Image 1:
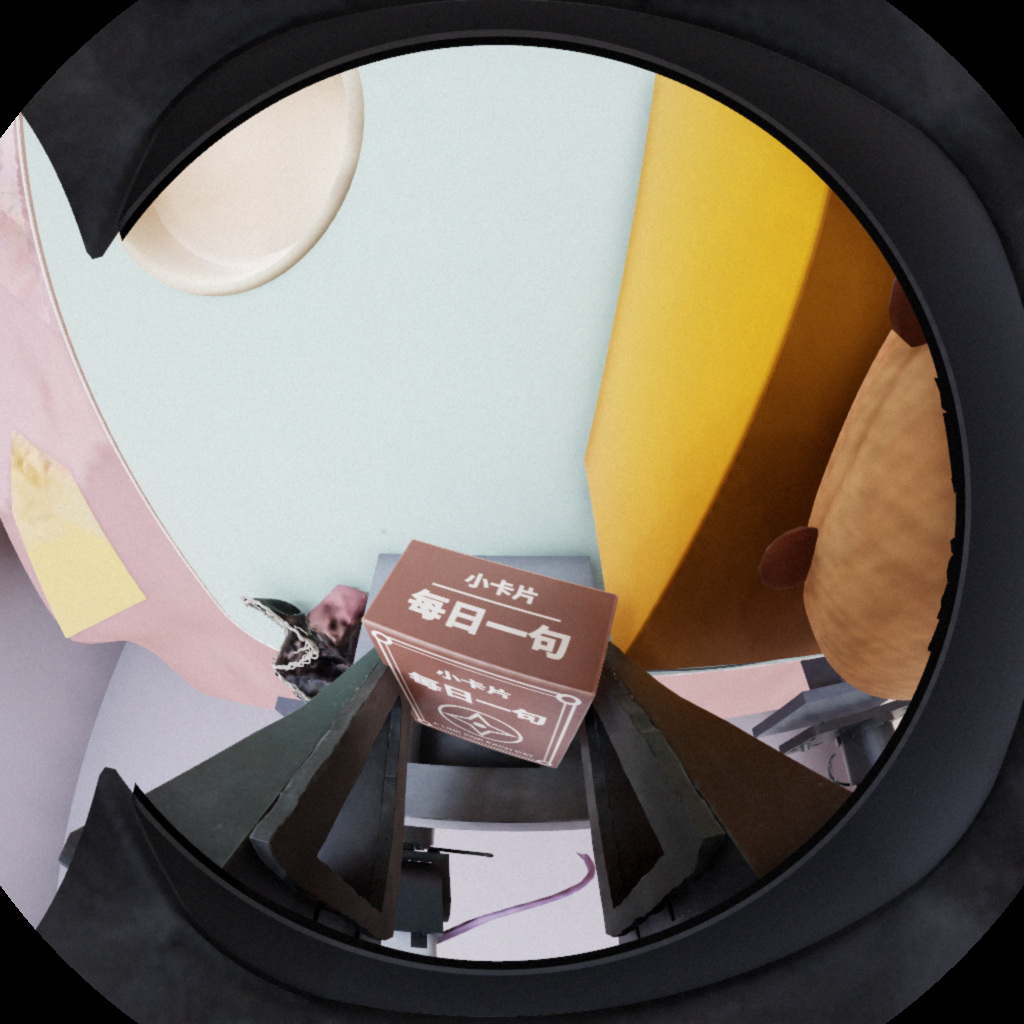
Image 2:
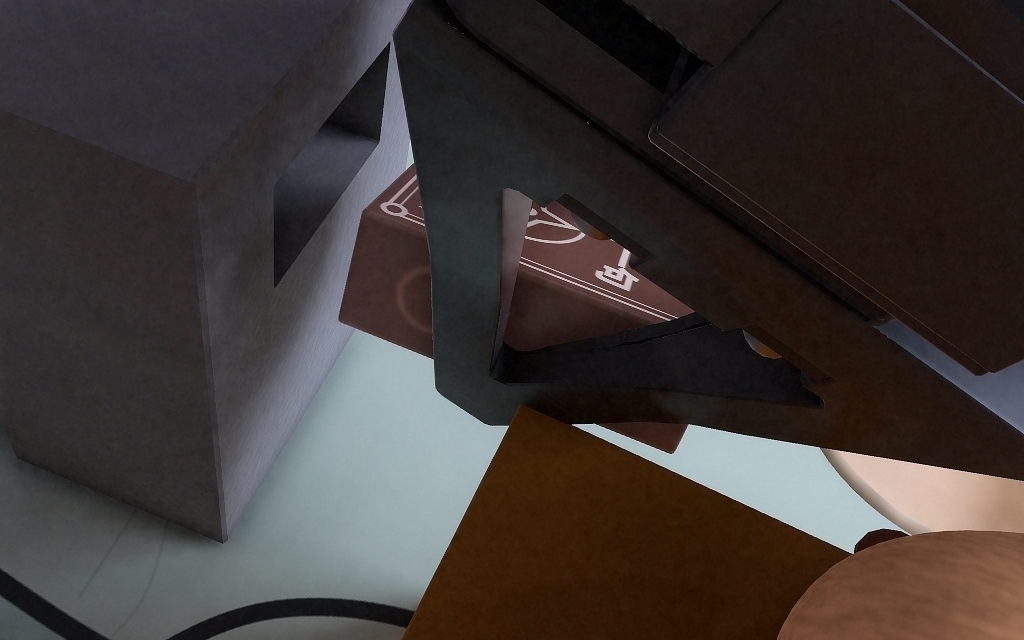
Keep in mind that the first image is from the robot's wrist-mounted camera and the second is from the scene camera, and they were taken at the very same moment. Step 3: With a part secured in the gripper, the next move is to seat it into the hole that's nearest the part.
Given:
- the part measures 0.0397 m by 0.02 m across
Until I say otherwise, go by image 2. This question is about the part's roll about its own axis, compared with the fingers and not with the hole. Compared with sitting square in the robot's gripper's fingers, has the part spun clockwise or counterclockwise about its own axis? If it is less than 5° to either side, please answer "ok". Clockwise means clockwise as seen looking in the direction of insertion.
Clockwise

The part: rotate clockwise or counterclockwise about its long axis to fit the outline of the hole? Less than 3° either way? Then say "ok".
Counterclockwise

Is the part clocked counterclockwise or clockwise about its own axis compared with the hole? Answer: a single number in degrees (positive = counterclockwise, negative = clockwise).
-18

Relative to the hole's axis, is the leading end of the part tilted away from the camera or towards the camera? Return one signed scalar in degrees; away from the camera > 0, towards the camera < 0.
0

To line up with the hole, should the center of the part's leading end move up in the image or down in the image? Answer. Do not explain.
Up

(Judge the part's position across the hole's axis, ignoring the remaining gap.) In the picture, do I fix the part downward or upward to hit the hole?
Fix it upward in the picture.

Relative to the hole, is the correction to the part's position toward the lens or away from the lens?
Away from the lens

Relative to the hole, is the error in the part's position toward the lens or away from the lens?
Toward the lens
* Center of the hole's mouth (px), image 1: (473, 729)
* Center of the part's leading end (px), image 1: (496, 714)
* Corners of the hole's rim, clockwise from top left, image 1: (406, 691), (544, 695), (546, 767), (398, 761)
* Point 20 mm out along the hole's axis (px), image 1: (467, 708)
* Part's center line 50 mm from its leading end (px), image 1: (491, 624)
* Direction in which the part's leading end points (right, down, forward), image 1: [-0.01, 0.71, 0.71]
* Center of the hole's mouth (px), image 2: (334, 160)
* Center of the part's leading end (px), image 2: (395, 218)
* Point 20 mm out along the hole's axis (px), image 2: (442, 202)
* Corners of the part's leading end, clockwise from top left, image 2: (361, 208), (446, 129), (420, 226), (335, 322)
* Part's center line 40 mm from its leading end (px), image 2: (621, 306)
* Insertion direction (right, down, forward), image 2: [-0.93, -0.36, 0.06]
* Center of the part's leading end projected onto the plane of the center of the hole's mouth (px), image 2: (314, 187)
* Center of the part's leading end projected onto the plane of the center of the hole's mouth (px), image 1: (497, 729)

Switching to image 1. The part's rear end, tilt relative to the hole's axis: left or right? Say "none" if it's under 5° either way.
none
